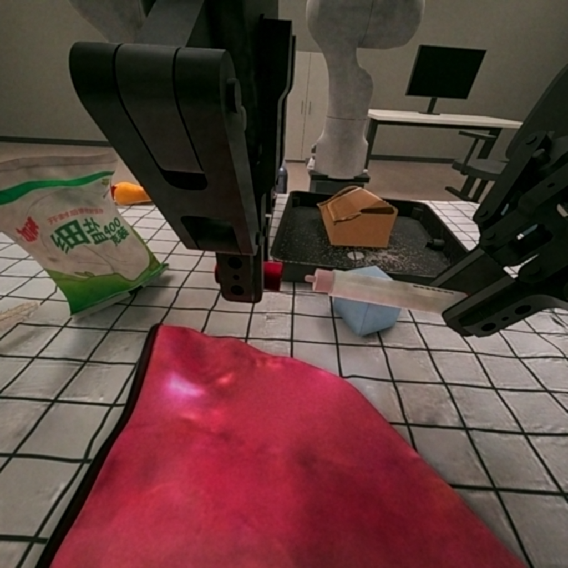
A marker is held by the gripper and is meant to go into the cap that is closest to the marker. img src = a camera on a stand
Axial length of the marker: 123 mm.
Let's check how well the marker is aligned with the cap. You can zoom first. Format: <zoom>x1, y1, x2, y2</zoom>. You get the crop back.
<zoom>250, 210, 380, 340</zoom>
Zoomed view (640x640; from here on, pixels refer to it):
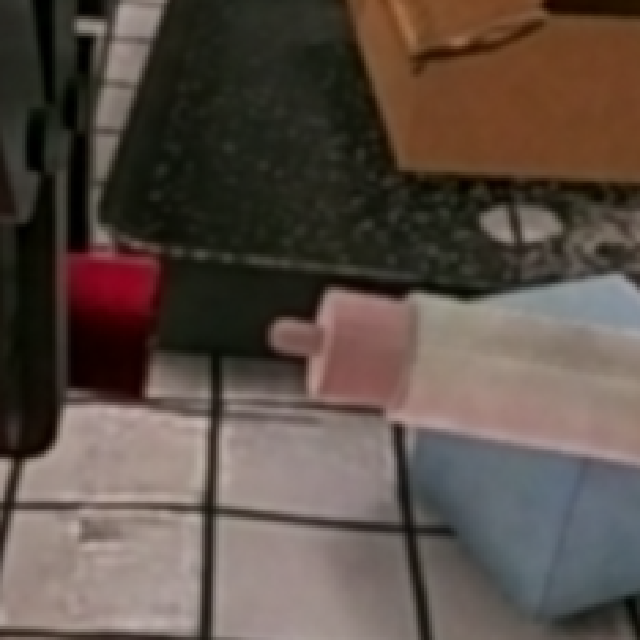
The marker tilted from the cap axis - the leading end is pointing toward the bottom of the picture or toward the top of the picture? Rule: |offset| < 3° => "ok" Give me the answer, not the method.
up
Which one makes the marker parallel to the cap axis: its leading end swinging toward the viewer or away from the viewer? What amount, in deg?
4° away
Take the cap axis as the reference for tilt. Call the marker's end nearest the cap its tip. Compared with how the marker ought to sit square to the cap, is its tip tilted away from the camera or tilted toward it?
Toward it
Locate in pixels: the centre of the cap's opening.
(152, 330)
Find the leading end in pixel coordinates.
(269, 332)
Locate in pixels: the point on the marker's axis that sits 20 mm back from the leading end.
(438, 362)
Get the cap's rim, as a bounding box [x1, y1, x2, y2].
[146, 271, 158, 391]
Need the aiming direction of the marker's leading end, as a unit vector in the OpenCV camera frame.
[-0.98, -0.17, -0.05]
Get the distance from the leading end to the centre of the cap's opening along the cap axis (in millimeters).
13.4
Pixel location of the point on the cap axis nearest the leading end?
(269, 341)
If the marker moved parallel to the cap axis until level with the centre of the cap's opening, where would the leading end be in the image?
(154, 322)
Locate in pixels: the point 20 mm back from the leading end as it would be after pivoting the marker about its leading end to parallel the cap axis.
(443, 348)
